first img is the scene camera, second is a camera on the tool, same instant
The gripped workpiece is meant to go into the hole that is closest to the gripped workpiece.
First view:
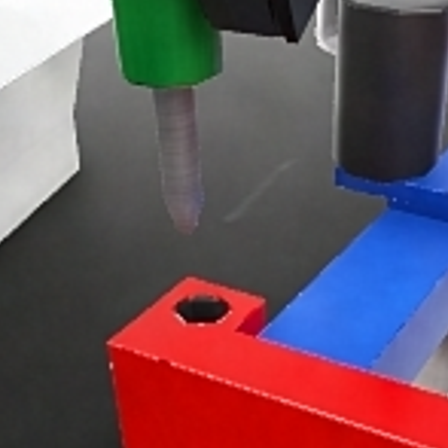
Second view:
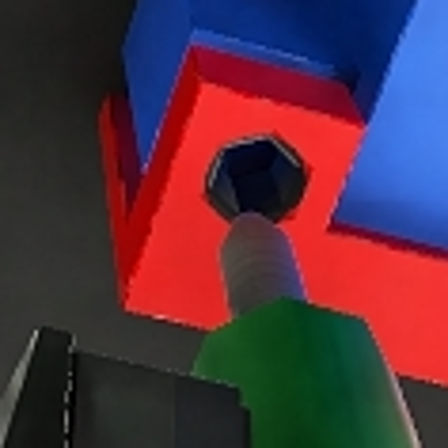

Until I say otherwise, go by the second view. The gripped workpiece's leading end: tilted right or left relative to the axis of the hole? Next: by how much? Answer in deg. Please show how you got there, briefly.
Leading end at (248, 225)
30 mm back along its center line: (299, 434)
If it were straight, that would be at (308, 437)
The difference has a component of 8.4 px left
At about 15.09 px/mm, that's 8.4 / 15.09 = 0.6 mm
Its back end leans asin(0.6 / 30) = 1° that way, so its leading end points right
Answer: 1 degree right

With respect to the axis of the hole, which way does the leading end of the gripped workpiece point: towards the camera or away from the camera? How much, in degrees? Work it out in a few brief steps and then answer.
Leading end at (248, 225)
30 mm back along its center line: (299, 434)
If it were straight, that would be at (308, 437)
The difference has a component of 5.4 px towards the camera
At about 12.48 px/mm, that's 5.4 / 12.48 = 0.4 mm
Its back end leans asin(0.4 / 30) = 1° that way, so its leading end points away from the camera
Answer: 1 degree away

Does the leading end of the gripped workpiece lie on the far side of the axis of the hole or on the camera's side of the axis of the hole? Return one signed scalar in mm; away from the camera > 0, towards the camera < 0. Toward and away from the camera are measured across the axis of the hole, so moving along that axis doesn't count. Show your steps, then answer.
The second view: leading end at (248, 225), hole at (256, 181)
The first view: leading end at (186, 230), hole at (202, 308)
Let g be the gap along the axis, d the offset away from the second view's camera, and s the offset to the right in the second view
s ≈ -1.7 mm
In the second view it looks 3.3 mm out along the axis: 0.46 g + 0.89 d + 0.01 s = 3.3
In the first view it looks 12.6 mm out along the axis: 0.85 g - 0.52 d = 12.6
Solving: g = 13.0 mm, d = -3.0 mm
Answer: -3.0
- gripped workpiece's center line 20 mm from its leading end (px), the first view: (174, 103)
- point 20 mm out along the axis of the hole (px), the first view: (194, 196)
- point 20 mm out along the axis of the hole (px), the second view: (291, 293)
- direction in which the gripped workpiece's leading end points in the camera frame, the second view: [-0.06, -0.38, 0.92]
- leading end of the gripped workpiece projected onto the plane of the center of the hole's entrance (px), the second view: (230, 158)
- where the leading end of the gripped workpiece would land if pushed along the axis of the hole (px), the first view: (191, 299)

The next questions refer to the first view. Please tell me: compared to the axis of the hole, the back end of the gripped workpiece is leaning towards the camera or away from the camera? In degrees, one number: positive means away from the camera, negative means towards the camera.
+1

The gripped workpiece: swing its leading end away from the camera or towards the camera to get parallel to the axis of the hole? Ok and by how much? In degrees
1 degree away

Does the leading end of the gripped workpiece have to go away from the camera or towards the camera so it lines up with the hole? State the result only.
towards

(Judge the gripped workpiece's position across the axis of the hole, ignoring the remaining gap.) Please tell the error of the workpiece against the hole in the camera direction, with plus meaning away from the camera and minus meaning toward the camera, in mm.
+3.0 mm
